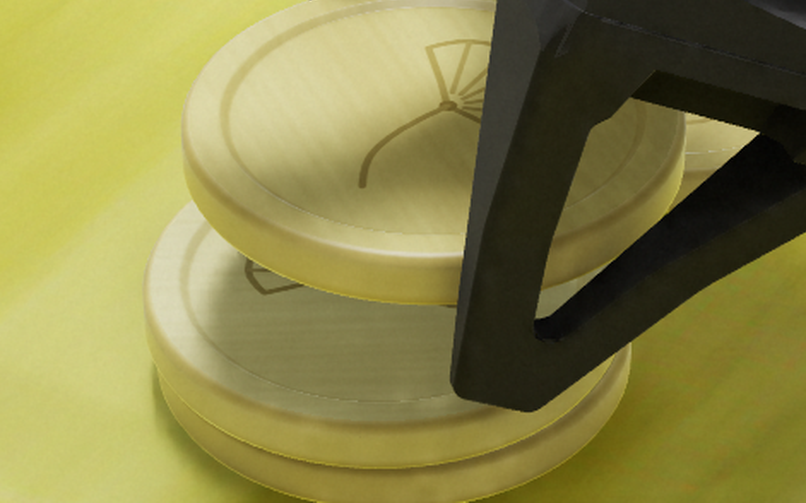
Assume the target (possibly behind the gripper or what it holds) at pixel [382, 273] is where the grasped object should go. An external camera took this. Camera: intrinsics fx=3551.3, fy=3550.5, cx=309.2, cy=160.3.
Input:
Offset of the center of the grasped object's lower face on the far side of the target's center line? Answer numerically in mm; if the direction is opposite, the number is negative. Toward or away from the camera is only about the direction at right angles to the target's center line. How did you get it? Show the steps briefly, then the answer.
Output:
Leading end at (433, 160), target at (382, 273)
Gap along the axis ≈ 26.6 mm
Pushed straight on, it lands at (433, 297)
Its miss has a component of 24.3 px closer to the camera
Scale that way ≈ 3.8 px/mm
Offset = 24.3 / 3.8 = 6.4 mm
Answer: -6.4
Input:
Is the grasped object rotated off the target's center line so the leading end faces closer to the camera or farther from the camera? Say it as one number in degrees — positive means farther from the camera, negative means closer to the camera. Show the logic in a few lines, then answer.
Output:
Leading end at (433, 160)
10 mm back along its center line: (432, 106)
If it were straight, that would be at (432, 106)
The difference has a component of 0.4 px farther from the camera
At about 3.69 px/mm, that's 0.4 / 3.69 = 0.1 mm
Its upper end leans asin(0.1 / 10) = 1° that way, so its leading end points closer to the camera
Answer: -1
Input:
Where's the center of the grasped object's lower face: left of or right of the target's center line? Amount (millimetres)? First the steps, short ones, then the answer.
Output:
Leading end at (433, 160), target at (382, 273)
Gap along the axis ≈ 26.6 mm
Pushed straight on, it lands at (433, 297)
Its miss has a component of 51.1 px right
Scale that way ≈ 6.28 px/mm
Offset = 51.1 / 6.28 = 8.1 mm
Answer: right, 8.1 mm
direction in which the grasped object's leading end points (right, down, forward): [0.02, 0.82, 0.57]
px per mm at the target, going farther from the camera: 3.8
